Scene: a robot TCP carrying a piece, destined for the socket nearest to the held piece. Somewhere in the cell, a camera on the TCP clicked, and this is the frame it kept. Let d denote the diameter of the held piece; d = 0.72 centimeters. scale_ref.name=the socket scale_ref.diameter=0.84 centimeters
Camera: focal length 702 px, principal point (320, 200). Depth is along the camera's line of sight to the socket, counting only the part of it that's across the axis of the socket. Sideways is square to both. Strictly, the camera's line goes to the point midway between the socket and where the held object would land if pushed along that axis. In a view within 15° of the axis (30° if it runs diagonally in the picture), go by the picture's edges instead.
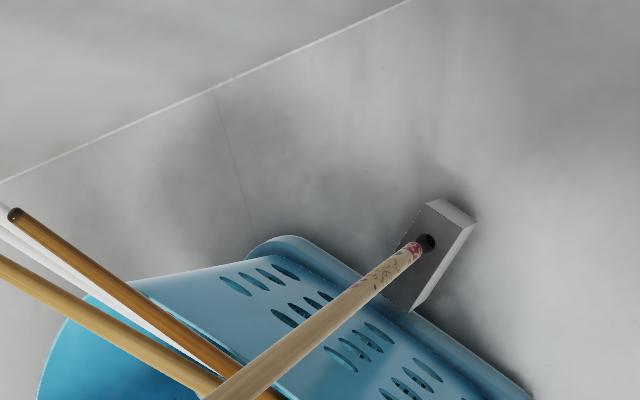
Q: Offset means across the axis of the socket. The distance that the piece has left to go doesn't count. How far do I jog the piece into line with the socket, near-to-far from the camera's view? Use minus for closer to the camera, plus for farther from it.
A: -1.7 mm

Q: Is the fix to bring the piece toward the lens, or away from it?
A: Toward the lens, 1.7 mm.

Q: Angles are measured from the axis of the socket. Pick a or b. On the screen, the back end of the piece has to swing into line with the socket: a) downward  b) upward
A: b
